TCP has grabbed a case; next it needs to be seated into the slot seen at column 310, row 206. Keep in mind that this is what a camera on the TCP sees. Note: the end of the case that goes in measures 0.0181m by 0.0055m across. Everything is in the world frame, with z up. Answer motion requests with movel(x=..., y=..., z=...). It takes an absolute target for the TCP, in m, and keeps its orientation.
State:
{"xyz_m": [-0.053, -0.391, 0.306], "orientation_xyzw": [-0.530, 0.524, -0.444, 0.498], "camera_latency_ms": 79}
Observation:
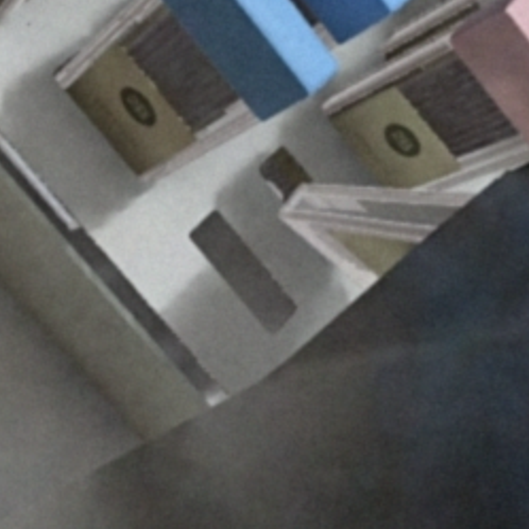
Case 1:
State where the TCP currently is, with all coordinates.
[-0.053, -0.391, 0.306]
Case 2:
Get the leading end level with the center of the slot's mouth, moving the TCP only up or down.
movel(x=-0.053, y=-0.391, z=0.300)
